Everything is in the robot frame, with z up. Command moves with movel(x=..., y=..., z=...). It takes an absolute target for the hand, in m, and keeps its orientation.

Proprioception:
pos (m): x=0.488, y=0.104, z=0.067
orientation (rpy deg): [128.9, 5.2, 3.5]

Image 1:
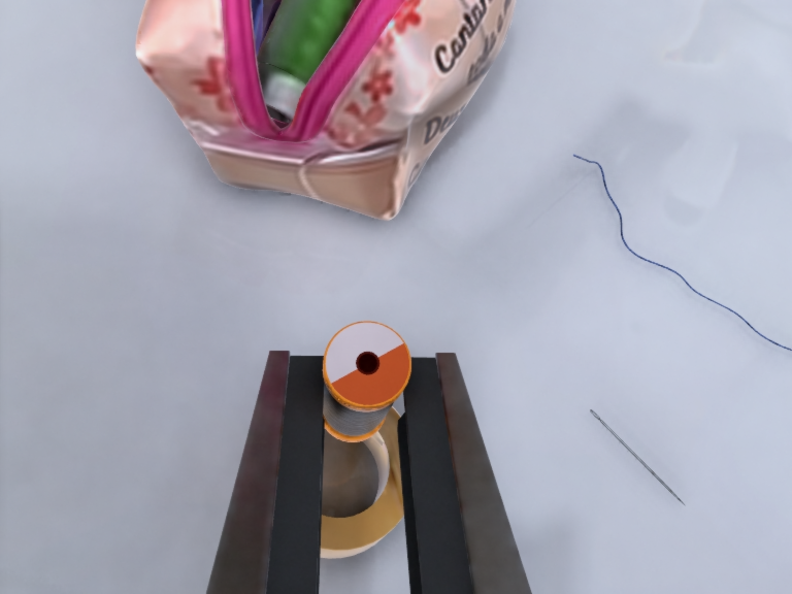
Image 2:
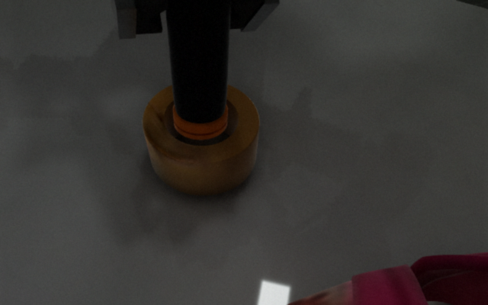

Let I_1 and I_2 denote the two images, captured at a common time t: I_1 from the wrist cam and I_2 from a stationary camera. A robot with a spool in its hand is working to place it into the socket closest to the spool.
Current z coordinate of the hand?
0.067
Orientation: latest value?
[128.9, 5.2, 3.5]
